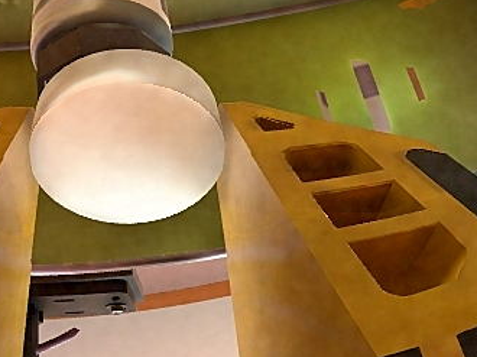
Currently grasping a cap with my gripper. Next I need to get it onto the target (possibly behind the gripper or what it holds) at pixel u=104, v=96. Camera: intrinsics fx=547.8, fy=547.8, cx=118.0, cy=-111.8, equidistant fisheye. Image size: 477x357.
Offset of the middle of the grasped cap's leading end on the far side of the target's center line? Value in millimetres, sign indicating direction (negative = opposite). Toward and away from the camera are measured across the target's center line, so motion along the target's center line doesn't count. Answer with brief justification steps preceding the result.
Leading end at (126, 123), target at (104, 96)
Gap along the axis ≈ 7.9 mm
Pushed straight on, it lands at (123, 89)
Its miss has a component of 5.6 px towards the camera
Scale that way ≈ 2.97 px/mm
Offset = 5.6 / 2.97 = 1.9 mm
So: -1.9

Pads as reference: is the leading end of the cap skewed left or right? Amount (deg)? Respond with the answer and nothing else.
0°

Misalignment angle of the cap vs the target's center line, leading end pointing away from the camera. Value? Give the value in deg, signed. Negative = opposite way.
19

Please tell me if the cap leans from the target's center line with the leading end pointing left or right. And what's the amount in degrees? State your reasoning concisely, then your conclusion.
Leading end at (126, 123)
10 mm back along its center line: (127, 160)
If it were straight, that would be at (130, 171)
The difference has a component of 3.3 px left
At about 5.96 px/mm, that's 3.3 / 5.96 = 0.6 mm
Its tail end leans asin(0.6 / 10) = 3° that way, so its leading end points right
So: Right, 3°
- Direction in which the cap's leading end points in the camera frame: [0.01, -0.25, 0.97]
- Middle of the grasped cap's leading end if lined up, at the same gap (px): (106, 130)
